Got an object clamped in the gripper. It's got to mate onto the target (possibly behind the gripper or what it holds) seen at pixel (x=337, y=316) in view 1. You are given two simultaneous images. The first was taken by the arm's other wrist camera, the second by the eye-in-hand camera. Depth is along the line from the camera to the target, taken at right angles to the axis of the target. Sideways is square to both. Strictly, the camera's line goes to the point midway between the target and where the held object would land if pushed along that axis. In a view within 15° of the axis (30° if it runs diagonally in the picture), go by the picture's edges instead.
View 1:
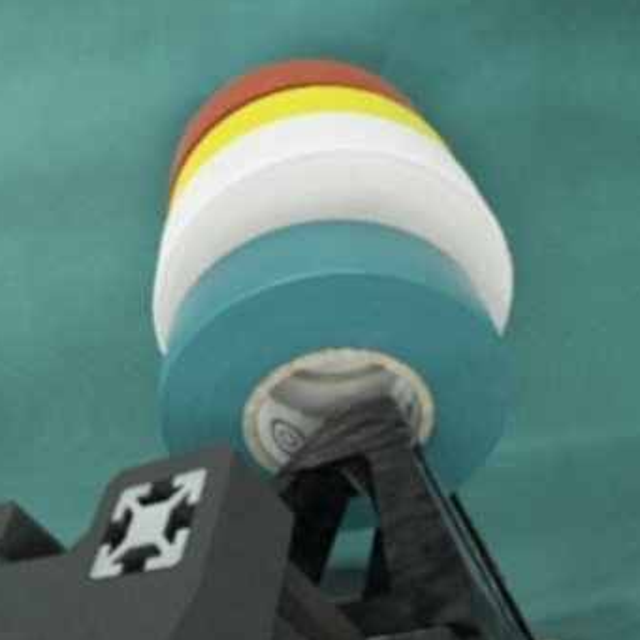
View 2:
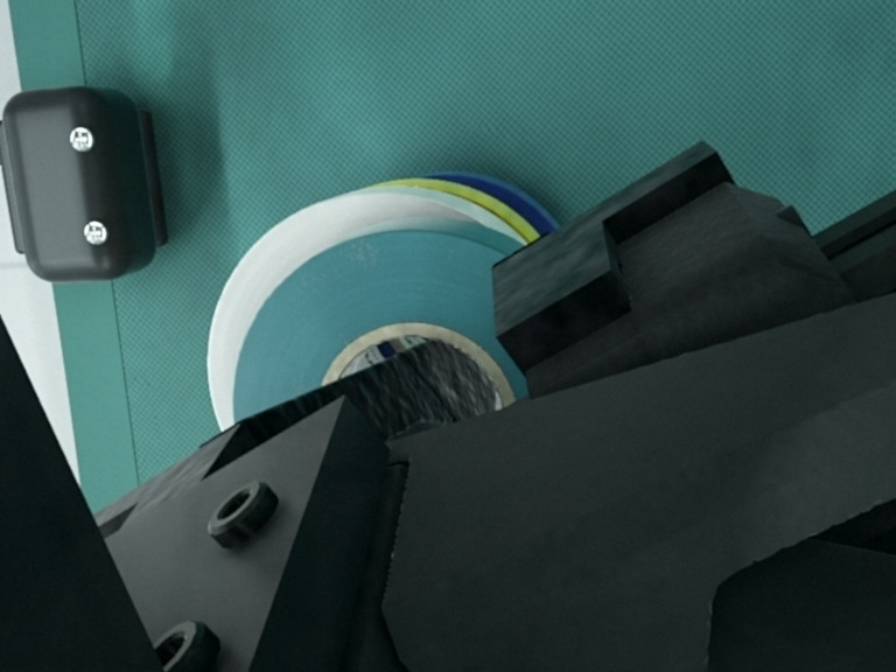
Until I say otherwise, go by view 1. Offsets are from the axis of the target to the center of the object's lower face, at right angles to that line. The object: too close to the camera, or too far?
Too far
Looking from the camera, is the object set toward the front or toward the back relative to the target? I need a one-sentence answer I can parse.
It is set toward the back.
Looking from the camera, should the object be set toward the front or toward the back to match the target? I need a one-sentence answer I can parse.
It should be set toward the front.
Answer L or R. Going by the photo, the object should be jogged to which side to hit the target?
R
